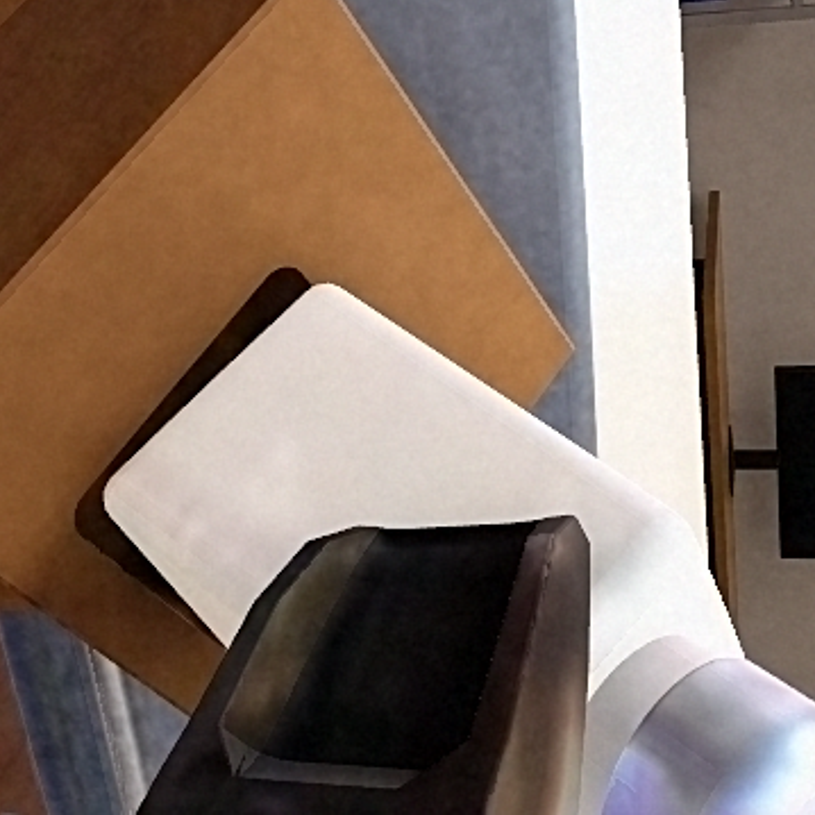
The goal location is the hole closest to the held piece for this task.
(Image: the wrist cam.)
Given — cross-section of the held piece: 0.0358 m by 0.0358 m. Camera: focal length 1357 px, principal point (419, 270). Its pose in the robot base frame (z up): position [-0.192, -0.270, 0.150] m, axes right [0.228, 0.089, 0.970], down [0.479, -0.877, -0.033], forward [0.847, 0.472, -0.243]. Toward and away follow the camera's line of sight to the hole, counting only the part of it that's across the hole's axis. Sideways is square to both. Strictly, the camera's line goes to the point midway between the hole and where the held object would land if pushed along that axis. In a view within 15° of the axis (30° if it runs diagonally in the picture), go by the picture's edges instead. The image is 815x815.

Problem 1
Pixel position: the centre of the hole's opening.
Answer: (269, 472)
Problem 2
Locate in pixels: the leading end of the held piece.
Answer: (276, 469)
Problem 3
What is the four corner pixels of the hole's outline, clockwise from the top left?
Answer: (285, 254), (437, 434), (254, 674), (60, 521)
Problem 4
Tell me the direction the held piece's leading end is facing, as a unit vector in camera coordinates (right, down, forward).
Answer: [-0.63, -0.30, 0.72]
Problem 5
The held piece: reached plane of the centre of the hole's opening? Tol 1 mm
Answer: yes
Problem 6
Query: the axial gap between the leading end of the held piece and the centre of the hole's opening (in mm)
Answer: 1 mm
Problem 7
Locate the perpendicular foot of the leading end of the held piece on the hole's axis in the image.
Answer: (274, 475)
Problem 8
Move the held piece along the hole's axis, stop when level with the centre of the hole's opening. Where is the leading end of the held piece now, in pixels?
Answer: (271, 466)
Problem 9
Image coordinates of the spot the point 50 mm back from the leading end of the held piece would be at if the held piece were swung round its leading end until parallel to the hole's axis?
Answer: (591, 660)
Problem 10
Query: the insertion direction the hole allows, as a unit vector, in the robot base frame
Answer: [0.34, 0.50, -0.80]
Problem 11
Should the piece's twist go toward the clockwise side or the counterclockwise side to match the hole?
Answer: counterclockwise
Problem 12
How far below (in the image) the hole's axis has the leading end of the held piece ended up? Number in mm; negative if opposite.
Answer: -1
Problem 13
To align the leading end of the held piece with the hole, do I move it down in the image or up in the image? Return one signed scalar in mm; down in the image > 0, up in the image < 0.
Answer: 1
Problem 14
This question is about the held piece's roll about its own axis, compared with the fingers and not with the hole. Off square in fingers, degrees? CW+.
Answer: +4°
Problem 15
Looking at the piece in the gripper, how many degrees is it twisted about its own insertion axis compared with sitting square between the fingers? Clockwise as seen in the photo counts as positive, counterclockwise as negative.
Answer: 4°
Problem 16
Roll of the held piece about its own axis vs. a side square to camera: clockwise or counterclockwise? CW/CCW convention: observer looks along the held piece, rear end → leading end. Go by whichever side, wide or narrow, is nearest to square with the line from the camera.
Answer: clockwise
